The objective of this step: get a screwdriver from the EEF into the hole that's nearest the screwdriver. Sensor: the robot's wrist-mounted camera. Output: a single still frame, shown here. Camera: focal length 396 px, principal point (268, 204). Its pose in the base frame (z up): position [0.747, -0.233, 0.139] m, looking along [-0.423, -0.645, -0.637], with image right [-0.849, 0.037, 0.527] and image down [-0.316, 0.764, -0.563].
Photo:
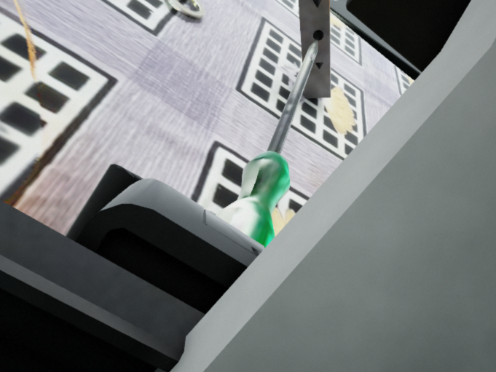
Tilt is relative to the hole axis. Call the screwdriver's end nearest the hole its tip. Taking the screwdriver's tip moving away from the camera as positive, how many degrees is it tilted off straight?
2°

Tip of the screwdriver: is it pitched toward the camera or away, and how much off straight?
Away, 2°

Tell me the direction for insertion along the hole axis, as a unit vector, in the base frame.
[-0.19, -0.98, 0.00]

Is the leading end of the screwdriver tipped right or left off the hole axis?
right

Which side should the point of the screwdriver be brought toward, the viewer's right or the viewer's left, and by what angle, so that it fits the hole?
The viewer's left, 7°

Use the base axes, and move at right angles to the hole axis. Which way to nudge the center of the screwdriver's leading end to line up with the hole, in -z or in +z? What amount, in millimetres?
+z, 2.8 mm

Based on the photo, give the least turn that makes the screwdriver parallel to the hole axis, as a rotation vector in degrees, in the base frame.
[2, 0, 6]

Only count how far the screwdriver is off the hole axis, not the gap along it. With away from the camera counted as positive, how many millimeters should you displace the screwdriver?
-2.7 mm

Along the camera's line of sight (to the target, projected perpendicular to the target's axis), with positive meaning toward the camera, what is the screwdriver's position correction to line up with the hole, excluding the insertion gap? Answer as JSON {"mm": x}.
{"mm": 2.7}

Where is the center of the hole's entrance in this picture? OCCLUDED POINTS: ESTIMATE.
(318, 35)

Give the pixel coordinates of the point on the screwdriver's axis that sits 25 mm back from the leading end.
(310, 55)

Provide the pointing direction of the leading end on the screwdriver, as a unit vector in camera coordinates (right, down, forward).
[0.24, -0.65, 0.72]

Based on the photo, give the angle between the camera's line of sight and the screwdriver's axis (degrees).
21°

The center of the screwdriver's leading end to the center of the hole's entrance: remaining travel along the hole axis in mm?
4.3 mm

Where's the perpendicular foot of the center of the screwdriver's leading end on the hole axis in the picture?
(318, 37)

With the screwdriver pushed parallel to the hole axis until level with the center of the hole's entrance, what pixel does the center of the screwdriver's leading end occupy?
(316, 39)

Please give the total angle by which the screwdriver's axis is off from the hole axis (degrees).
7°
